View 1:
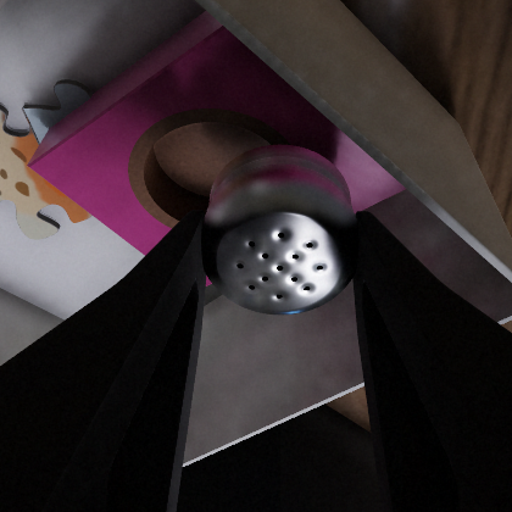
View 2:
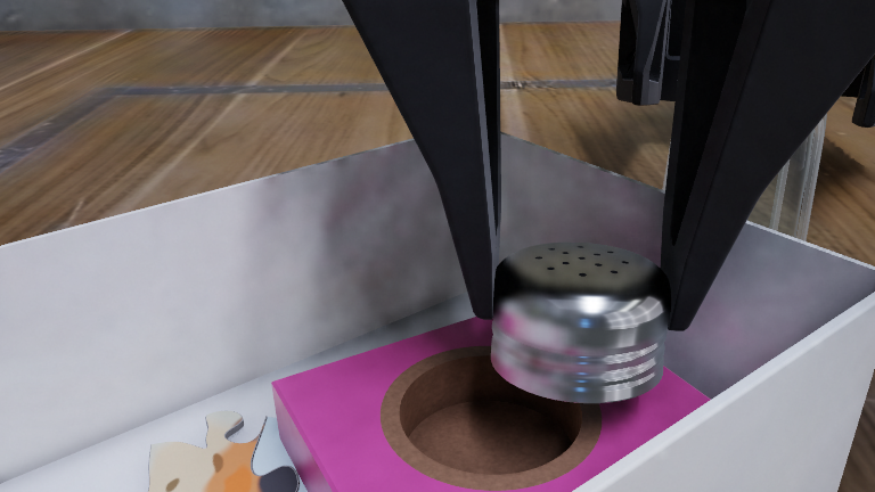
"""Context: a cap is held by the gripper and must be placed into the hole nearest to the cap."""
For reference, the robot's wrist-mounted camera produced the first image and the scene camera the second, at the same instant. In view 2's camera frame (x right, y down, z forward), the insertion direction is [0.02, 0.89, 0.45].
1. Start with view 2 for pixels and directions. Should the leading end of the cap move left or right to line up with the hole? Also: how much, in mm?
16.5 mm left
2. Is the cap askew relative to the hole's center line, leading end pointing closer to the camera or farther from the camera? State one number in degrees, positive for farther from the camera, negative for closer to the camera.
-9
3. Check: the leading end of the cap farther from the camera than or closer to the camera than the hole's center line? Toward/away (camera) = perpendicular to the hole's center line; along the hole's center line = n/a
Farther
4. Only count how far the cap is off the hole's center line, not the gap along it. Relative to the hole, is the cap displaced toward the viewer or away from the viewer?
Away from the viewer
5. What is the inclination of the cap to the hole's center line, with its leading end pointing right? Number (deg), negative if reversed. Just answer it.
0
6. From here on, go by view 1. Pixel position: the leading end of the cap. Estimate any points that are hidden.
(280, 205)
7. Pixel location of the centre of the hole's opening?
(215, 180)
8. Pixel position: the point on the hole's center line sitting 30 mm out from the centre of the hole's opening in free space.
(201, 275)
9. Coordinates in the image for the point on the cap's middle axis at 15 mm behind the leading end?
(280, 247)
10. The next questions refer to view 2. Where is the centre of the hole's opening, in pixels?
(489, 408)
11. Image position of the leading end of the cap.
(575, 360)
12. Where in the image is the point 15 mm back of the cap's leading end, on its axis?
(579, 289)
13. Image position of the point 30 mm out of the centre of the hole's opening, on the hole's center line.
(491, 280)
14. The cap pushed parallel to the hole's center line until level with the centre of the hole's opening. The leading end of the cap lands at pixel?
(571, 406)
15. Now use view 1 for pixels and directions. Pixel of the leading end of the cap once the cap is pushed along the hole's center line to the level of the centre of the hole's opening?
(280, 173)
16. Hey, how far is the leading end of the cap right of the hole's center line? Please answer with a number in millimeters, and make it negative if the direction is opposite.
+16.3
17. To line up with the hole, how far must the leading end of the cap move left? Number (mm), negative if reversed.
+16.3
